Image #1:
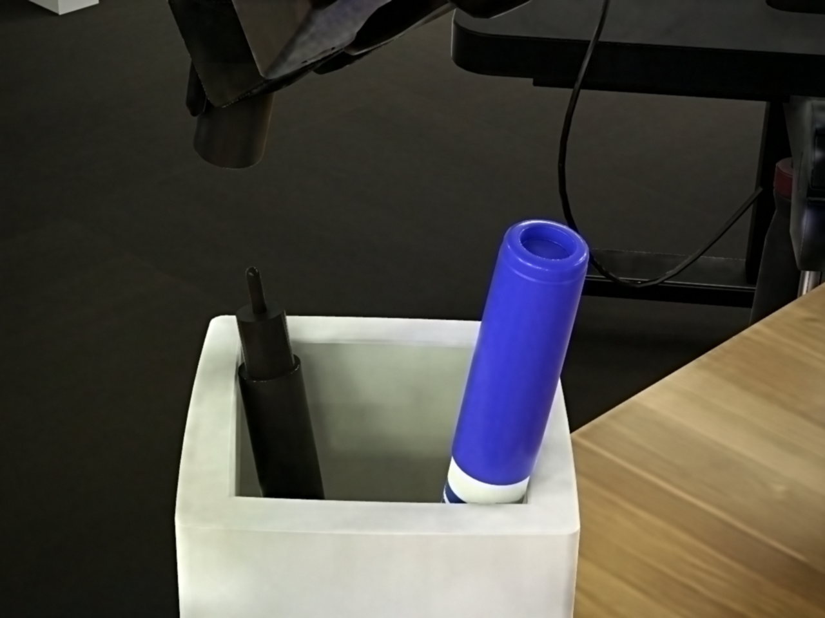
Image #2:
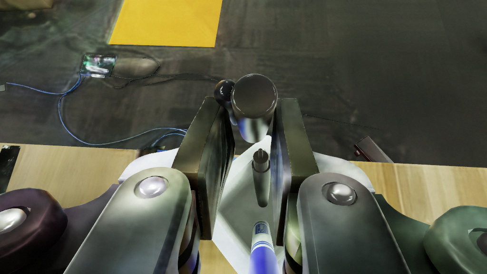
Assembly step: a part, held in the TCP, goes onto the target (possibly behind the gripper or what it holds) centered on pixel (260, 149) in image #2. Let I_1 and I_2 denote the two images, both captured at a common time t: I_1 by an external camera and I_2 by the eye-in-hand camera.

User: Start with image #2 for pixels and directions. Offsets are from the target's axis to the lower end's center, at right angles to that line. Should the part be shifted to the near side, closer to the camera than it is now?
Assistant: Yes
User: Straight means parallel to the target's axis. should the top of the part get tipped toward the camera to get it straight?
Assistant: no
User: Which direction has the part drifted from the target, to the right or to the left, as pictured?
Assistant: It has drifted to the left.
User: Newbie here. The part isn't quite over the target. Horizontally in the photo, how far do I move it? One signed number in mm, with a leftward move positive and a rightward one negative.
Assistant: -4 mm
